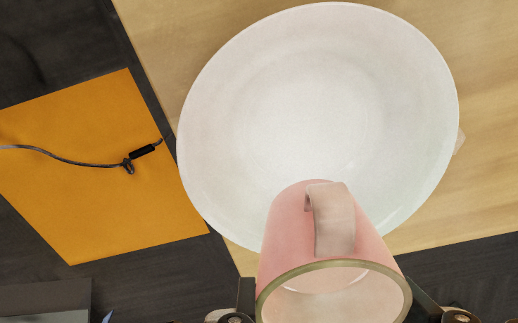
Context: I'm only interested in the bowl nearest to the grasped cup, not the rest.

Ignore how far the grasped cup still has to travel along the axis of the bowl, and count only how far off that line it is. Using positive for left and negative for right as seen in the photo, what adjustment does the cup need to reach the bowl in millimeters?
-9.3 mm
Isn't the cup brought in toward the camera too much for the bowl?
No
